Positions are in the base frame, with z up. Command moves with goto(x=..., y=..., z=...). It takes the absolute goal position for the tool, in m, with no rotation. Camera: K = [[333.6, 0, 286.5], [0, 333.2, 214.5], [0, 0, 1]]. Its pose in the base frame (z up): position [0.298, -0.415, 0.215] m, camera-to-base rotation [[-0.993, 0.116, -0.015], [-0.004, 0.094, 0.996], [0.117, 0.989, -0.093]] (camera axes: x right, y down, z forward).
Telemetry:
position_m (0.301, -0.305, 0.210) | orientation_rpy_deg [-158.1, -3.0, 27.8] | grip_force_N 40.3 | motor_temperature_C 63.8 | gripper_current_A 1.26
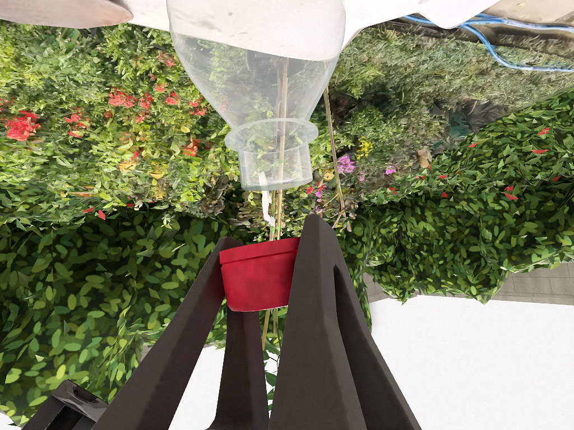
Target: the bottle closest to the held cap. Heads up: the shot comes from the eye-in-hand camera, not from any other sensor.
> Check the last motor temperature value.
63.8 C
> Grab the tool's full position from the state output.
(0.301, -0.305, 0.210)
